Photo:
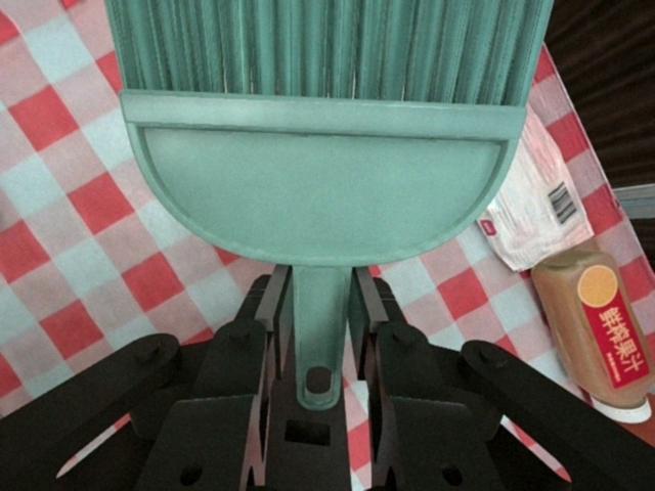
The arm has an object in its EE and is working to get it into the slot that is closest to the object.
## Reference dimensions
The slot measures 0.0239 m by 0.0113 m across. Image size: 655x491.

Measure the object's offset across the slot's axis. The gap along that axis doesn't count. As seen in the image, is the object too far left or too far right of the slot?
Too far right
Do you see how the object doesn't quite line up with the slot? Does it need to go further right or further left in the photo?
It needs to go further left.
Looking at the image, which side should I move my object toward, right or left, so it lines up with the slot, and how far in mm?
Left, 0.8 mm
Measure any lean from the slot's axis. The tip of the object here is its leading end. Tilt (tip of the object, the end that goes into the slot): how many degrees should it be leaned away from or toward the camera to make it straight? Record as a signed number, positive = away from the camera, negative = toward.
-2.2°
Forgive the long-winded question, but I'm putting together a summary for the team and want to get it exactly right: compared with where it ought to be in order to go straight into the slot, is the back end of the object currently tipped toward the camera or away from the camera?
Toward
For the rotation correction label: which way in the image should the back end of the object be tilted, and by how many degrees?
Right, 9.9°
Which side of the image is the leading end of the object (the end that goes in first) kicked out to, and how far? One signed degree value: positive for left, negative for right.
-9.9°
